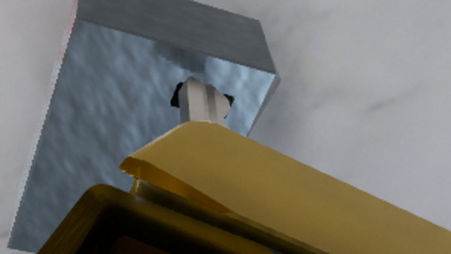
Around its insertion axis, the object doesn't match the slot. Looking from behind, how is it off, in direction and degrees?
Clockwise by 6.9°
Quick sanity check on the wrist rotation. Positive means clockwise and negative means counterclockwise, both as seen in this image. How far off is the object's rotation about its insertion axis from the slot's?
6.9°
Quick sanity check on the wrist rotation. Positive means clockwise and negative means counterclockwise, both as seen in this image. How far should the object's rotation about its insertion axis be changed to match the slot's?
-6.9°
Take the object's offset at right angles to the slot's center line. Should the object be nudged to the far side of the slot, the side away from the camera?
Yes
